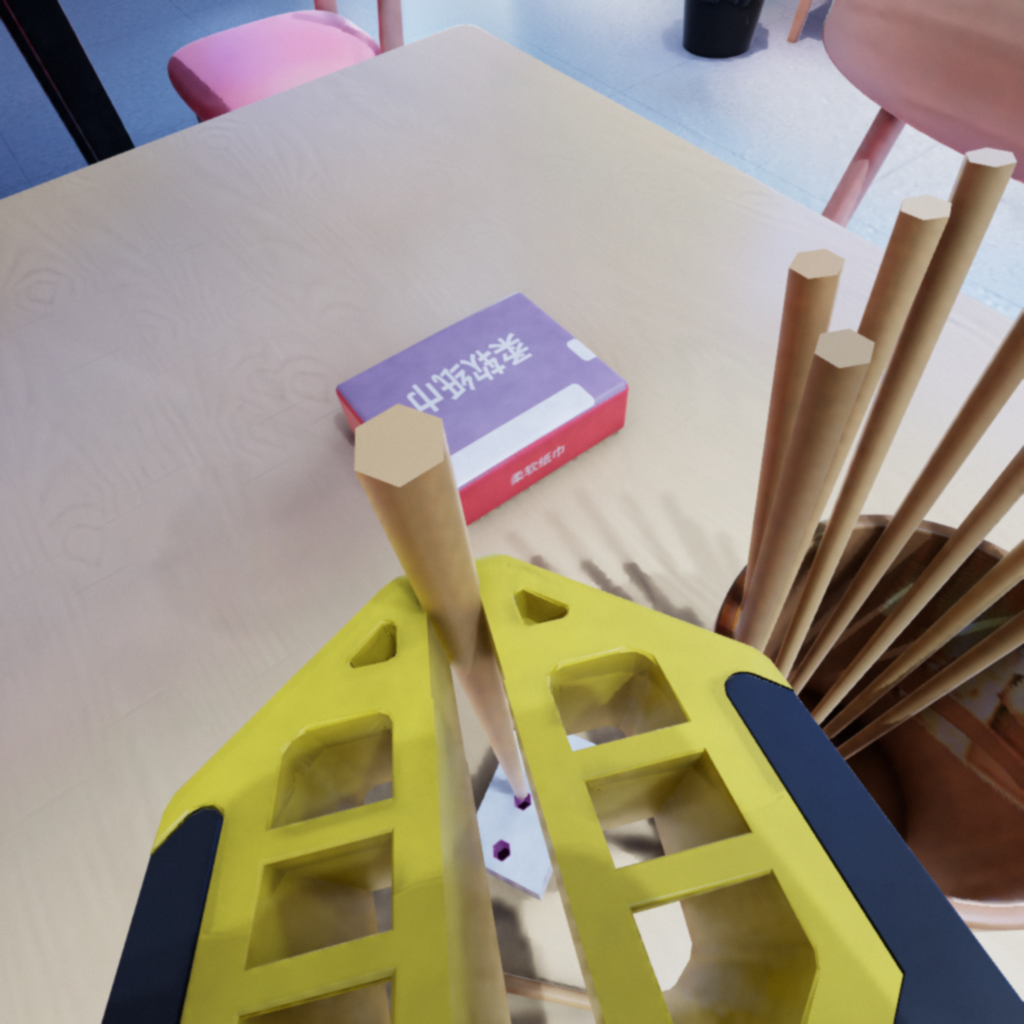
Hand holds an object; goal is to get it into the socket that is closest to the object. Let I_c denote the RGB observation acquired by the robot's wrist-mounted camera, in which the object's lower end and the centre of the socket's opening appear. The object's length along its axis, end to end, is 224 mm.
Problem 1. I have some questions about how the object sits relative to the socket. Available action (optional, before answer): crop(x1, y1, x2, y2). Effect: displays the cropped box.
crop(470, 740, 570, 840)
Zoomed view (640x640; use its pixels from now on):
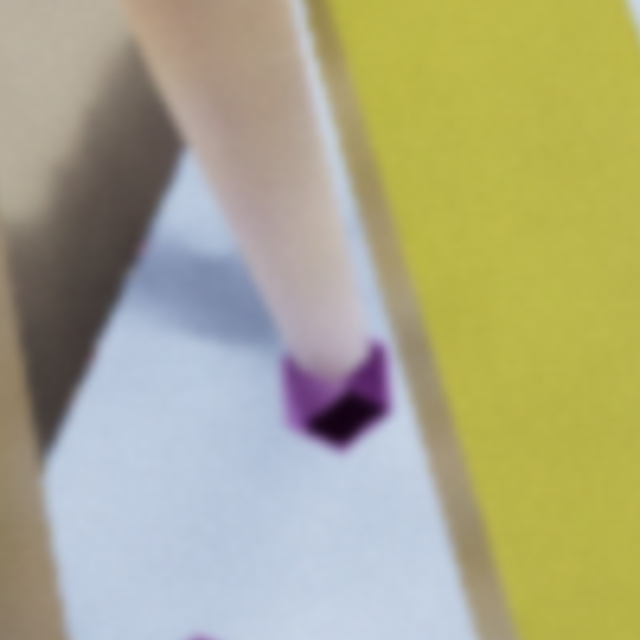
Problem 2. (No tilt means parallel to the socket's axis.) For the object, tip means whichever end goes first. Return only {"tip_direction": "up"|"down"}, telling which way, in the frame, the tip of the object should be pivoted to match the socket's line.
{"tip_direction": "down"}
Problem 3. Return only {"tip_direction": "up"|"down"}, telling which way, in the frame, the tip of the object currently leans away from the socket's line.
{"tip_direction": "up"}
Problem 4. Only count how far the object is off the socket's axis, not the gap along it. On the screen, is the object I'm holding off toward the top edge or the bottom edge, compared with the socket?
top
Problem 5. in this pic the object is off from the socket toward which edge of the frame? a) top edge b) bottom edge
a
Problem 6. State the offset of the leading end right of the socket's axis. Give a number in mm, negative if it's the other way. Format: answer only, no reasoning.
-0.2
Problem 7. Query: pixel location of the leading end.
(330, 338)
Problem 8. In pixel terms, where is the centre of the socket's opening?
(336, 385)
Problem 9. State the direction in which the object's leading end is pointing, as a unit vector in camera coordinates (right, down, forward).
[0.05, 0.48, 0.87]
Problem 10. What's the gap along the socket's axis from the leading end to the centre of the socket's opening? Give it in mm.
Unclear when looking along the axis: probably 0 to 20 mm. A side view would settle it.
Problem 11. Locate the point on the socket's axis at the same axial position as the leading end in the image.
(335, 377)
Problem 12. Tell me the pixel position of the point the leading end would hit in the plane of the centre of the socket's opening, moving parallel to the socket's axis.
(332, 346)
